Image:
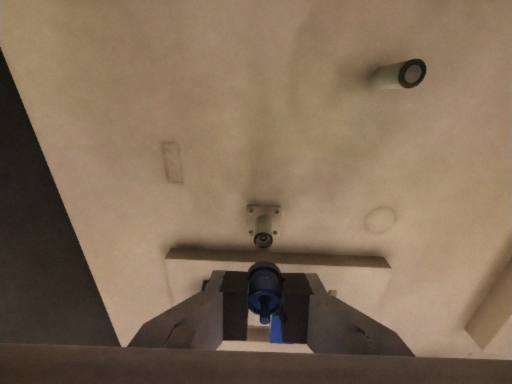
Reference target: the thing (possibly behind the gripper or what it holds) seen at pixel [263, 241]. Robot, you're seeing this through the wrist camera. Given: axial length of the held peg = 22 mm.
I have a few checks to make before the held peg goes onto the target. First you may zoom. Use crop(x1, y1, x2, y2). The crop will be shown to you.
crop(170, 180, 340, 350)
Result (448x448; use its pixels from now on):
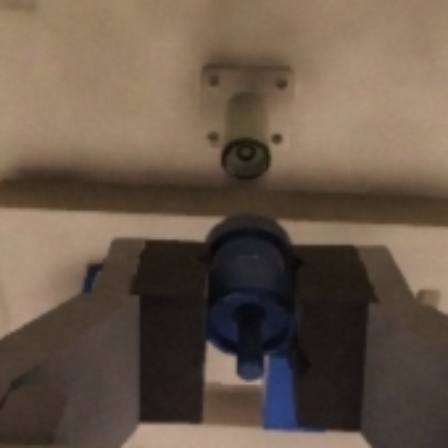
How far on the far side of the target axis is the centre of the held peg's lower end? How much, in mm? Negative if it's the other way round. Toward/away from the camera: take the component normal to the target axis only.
12.6
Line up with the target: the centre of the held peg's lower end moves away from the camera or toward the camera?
toward
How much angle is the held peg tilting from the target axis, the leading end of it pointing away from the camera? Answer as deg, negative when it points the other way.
4
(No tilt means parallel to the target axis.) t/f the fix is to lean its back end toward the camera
false
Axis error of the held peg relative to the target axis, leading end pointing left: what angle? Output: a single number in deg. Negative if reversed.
1
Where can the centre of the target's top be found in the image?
(245, 160)
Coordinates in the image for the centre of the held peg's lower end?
(247, 248)
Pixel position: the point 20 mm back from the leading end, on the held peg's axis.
(250, 357)
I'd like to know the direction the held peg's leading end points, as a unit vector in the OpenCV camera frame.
[0.02, -0.36, 0.93]
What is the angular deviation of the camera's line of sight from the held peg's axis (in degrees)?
42°
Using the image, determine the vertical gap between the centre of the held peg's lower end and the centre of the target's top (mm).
6.5 mm
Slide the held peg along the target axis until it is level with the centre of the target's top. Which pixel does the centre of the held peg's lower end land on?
(247, 219)
